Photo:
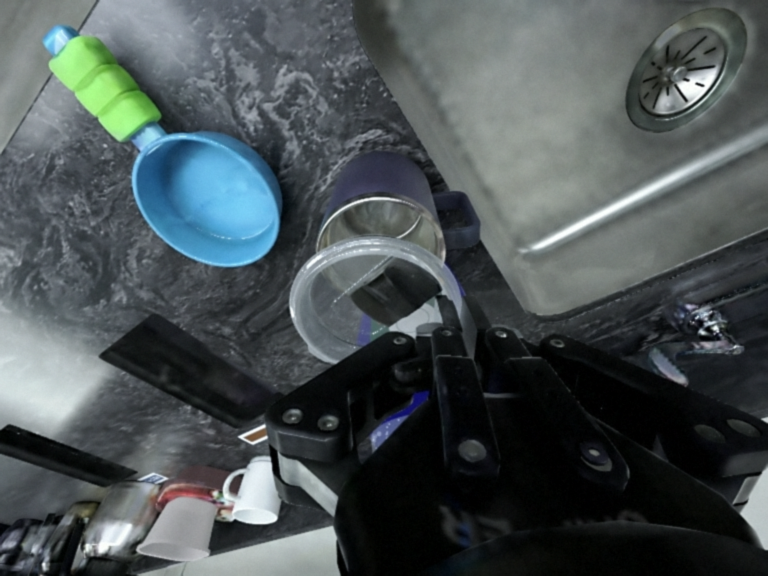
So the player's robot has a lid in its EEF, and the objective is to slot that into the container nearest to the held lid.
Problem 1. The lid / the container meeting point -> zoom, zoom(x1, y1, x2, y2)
zoom(230, 150, 540, 460)
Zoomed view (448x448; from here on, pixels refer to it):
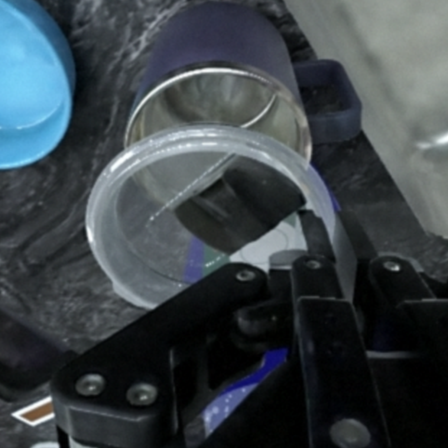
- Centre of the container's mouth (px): (217, 156)
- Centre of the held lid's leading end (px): (211, 211)
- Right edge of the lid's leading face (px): (312, 215)
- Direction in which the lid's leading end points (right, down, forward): [0.01, -0.60, 0.80]
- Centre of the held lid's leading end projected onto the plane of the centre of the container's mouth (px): (214, 140)

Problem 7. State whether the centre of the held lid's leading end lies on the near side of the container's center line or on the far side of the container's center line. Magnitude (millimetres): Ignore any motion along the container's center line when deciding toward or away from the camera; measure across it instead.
Near side, 8.8 mm

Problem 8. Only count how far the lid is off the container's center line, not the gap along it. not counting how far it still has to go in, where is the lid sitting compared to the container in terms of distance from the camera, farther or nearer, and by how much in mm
nearer, 8.8 mm

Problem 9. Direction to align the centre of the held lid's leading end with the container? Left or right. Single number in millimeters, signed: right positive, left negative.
1.8

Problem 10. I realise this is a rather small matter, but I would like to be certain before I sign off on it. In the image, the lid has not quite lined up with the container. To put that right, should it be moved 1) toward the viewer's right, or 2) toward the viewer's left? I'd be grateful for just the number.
1
